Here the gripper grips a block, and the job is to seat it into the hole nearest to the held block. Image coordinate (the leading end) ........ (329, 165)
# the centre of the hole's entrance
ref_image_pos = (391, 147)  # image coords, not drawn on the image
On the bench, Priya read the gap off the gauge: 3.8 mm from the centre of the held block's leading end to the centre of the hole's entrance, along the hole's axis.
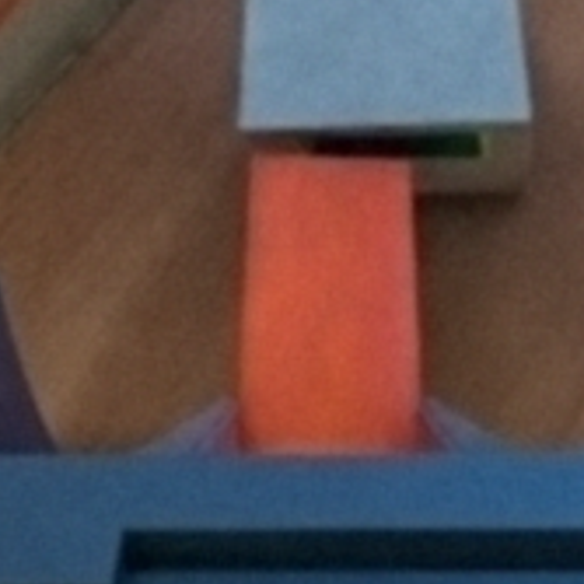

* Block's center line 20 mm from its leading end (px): (329, 287)
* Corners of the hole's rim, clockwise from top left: (294, 138), (479, 132), (483, 156), (314, 161)
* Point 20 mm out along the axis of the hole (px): (395, 265)
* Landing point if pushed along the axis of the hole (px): (329, 143)

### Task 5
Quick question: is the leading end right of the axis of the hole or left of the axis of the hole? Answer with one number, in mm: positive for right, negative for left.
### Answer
-11.5

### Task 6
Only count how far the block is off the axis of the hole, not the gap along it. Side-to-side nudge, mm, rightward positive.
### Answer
11.5 mm

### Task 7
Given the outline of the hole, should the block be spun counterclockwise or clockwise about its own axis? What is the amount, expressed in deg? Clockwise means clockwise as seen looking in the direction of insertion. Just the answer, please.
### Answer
12.6° counterclockwise

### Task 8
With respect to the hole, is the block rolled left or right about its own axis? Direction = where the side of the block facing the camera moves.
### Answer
Right

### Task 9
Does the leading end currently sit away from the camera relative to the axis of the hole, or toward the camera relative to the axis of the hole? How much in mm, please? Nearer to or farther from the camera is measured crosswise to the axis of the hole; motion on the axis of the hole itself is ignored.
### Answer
Can't tell exactly from this view: somewhere between 5.0 mm toward and 7.0 mm away. A closer look or another angle would help.

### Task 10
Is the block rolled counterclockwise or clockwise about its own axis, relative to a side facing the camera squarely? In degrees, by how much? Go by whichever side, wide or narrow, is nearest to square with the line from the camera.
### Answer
2.2° clockwise

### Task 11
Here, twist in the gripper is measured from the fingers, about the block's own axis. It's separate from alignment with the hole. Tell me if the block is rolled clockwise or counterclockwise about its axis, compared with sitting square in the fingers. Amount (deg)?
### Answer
2.3° clockwise
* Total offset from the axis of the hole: 11.7 mm
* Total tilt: 0.6°
